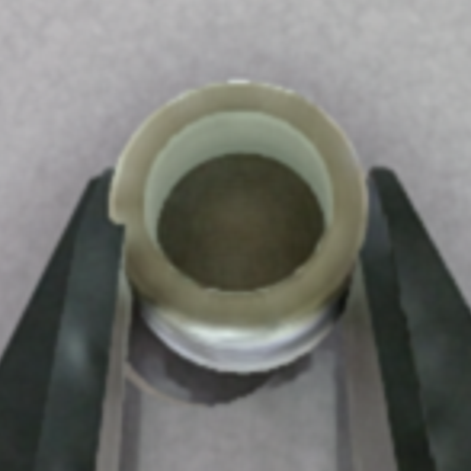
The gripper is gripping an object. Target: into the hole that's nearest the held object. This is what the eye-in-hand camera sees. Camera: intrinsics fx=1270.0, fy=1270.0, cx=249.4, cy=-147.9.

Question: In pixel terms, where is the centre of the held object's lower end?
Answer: (243, 261)

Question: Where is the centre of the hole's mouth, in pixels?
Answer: (200, 285)

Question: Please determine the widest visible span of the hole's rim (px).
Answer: 235 px

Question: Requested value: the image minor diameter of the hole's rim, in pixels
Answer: 220 px

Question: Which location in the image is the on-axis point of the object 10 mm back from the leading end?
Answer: (239, 208)

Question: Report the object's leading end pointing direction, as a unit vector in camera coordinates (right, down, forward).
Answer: [0.02, 0.57, 0.82]

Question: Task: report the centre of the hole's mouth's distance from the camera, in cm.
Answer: 9.4 cm

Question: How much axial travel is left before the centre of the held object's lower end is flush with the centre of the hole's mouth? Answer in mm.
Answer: Unclear when looking along the axis: about 1 to 12 mm. A look from the side would settle it.

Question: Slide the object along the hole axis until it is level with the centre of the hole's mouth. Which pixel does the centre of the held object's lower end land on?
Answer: (250, 270)

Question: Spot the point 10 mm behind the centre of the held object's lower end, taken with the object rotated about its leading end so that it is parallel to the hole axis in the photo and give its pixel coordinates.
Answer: (231, 244)

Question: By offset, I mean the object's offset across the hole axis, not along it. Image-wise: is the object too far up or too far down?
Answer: Too far up

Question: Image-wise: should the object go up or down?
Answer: Down

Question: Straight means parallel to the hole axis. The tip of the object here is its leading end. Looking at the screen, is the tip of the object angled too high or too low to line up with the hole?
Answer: Too low

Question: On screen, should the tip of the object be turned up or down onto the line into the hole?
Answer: up

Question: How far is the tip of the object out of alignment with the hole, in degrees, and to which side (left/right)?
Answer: 3 degrees, left
